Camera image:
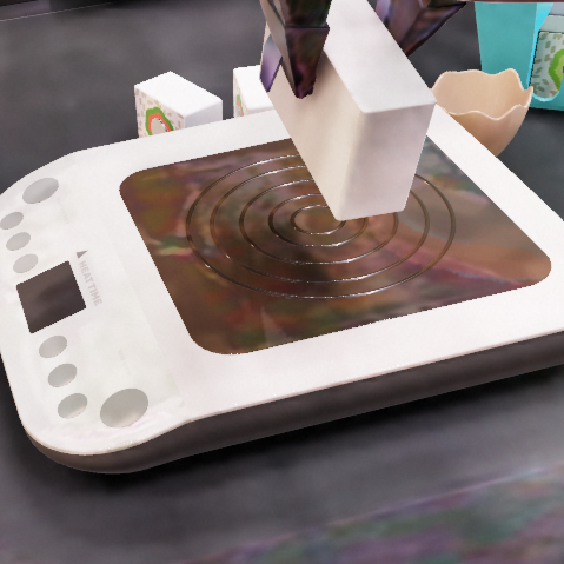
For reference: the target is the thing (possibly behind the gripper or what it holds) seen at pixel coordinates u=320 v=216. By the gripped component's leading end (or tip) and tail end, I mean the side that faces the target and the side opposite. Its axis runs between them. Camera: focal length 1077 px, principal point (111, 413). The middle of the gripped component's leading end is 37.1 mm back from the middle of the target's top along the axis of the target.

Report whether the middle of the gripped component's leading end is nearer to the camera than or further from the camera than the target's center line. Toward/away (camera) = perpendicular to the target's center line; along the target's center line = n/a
Nearer
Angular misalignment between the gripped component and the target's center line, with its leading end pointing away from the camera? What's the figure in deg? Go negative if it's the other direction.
8.7
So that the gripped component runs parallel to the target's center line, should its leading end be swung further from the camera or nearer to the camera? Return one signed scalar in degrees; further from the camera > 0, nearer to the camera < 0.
-8.7
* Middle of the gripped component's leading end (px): (327, 140)
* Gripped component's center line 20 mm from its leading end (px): (339, 83)
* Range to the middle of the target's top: 36.9 cm
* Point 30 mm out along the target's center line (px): (323, 134)
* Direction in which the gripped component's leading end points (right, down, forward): [-0.01, 0.61, 0.79]
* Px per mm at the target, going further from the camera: 1.7
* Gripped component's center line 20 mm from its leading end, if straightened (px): (329, 77)
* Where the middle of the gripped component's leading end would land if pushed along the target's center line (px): (323, 245)
